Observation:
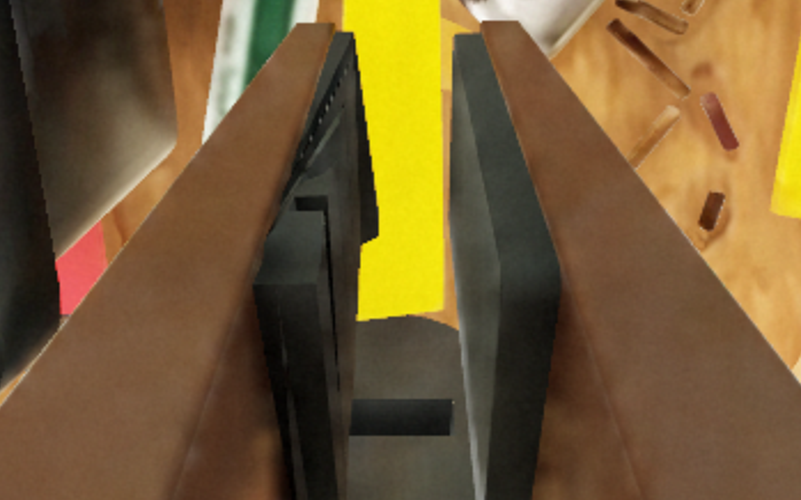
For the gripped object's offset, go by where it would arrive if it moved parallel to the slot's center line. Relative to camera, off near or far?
Far

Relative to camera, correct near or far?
Near

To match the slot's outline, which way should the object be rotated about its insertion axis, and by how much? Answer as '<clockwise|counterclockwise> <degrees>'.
clockwise 10

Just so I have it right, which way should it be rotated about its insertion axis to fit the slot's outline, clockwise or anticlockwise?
Clockwise

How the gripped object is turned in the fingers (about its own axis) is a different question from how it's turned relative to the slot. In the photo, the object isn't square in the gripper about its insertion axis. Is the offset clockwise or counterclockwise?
Counterclockwise
